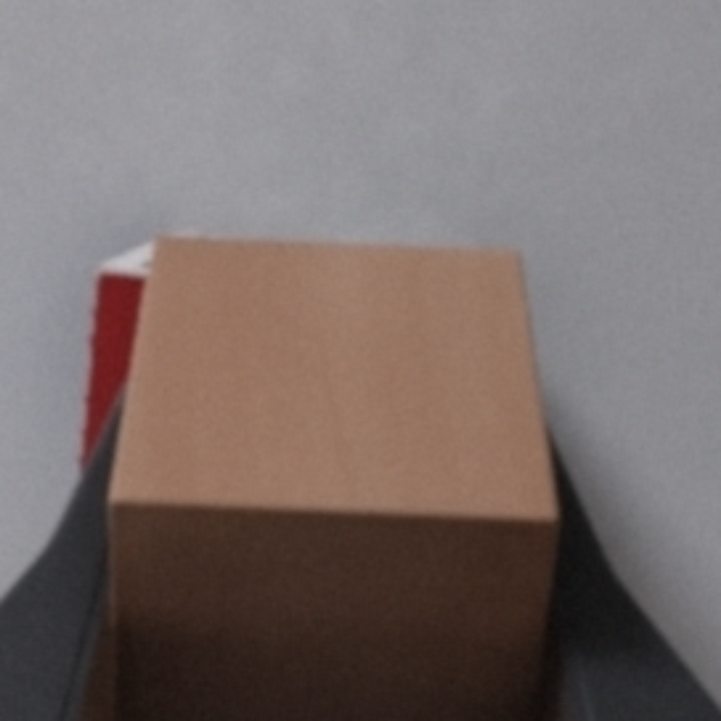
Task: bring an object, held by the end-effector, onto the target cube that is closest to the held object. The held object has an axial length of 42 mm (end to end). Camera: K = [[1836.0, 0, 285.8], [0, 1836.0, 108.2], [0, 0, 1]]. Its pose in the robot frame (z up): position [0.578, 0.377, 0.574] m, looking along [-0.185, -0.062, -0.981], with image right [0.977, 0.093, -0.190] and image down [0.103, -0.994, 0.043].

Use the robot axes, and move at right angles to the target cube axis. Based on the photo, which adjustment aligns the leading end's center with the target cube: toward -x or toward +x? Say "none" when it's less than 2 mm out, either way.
-x
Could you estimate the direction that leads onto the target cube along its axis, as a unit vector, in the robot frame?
[0.00, 0.00, -1.00]
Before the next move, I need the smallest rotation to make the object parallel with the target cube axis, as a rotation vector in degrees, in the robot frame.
[-26, -11, 0]
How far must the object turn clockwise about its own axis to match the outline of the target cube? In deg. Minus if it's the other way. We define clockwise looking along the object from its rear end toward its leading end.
1
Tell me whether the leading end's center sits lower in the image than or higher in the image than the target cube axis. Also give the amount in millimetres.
11.2 mm higher
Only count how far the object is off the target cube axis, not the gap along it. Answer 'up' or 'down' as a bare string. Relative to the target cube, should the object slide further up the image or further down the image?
down
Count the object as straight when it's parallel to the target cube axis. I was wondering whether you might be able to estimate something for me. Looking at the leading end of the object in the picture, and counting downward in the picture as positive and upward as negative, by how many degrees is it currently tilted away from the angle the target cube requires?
-27°
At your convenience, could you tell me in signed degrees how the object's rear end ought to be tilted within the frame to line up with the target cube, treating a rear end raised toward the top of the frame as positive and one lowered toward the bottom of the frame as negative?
+27°
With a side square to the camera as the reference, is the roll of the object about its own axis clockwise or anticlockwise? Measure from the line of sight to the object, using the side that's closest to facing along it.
Clockwise
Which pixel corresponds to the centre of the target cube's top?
(240, 452)
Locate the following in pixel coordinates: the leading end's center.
(329, 385)
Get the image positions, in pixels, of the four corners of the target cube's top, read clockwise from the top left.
(92, 264), (424, 306), (391, 645), (63, 593)
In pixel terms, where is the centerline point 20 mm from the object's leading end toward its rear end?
(327, 507)
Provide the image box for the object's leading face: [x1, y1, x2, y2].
[153, 229, 520, 527]
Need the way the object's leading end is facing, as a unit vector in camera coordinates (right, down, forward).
[0.03, -0.49, 0.87]
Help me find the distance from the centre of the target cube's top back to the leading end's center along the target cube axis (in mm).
13.3
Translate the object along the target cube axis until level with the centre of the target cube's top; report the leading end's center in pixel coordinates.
(348, 363)
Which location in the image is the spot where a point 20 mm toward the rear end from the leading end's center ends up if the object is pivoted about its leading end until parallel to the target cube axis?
(295, 423)
